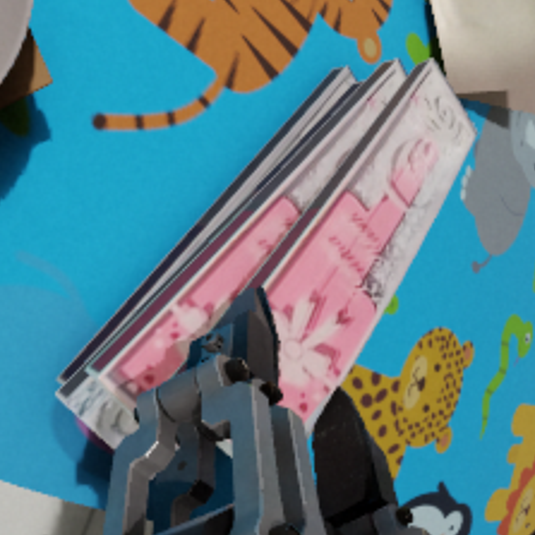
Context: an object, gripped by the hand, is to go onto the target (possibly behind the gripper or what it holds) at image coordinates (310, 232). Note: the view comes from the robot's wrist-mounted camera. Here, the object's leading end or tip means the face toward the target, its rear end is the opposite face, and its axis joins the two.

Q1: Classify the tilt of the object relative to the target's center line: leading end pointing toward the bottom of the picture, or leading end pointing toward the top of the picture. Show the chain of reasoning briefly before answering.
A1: Leading end at [354, 232]
10 mm back along its center line: [372, 229]
If it were straight, that would be at [372, 233]
The difference has a component of 4.2 px toward the top of the picture
At about 2.5 px/mm, that's 4.2 / 2.5 = 1.7 mm
Its rear end leans asin(1.7 / 10) = 10° that way, so its leading end points toward the bottom of the picture
=> Down
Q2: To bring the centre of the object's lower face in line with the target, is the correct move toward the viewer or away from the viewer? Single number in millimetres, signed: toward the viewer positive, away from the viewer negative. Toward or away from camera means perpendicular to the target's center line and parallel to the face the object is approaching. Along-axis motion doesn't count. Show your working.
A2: Leading end at [354, 232], target at [310, 232]
Gap along the axis ≈ 15.1 mm
Pushed straight on, it lands at [327, 231]
Its miss has a component of 17.0 px away from the viewer
Scale that way ≈ 1.71 px/mm
Offset = 17.0 / 1.71 = 9.9 mm
=> +9.9
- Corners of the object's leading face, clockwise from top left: [414, 64], [460, 138], [255, 479], [158, 389]
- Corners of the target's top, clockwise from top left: [400, 56], [438, 135], [184, 462], [97, 378]
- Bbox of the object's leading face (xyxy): [158, 64, 460, 479]
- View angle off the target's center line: 44 degrees
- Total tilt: 10 degrees
